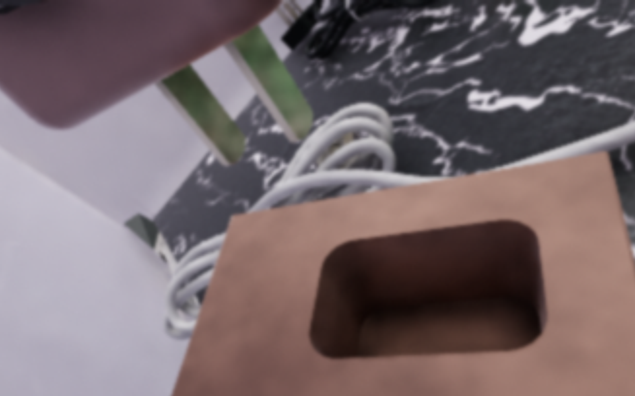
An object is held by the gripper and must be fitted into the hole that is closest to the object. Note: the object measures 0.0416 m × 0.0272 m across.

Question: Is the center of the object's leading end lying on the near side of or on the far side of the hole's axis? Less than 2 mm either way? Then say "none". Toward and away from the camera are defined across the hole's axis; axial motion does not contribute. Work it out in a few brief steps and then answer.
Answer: Leading end at (270, 145), hole at (419, 287)
Gap along the axis ≈ 34.7 mm
Pushed straight in, it lands at (350, 285)
Its miss has a component of 32.0 px to the far side
Scale that way ≈ 4.02 px/mm
Offset = 32.0 / 4.02 = 8.0 mm
=> far side
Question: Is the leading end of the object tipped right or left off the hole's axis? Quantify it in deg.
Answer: right, 7°
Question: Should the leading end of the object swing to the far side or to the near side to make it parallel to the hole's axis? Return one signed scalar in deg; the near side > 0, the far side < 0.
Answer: -9
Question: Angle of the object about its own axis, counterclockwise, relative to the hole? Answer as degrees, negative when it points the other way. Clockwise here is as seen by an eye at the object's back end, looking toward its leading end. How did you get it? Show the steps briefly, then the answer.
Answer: Across its leading end, its midline runs from (235, 158) to (310, 131)
Matched to the hole, that would run from (233, 162) to (312, 127)
So it's rolled about 7° clockwise
=> -7
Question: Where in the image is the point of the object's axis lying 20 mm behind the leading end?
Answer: (167, 3)
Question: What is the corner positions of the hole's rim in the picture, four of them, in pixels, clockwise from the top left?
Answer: (325, 243), (535, 215), (551, 349), (303, 360)
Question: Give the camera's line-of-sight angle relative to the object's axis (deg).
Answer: 69°
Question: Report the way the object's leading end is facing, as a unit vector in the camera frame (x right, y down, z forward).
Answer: [0.49, 0.58, 0.66]
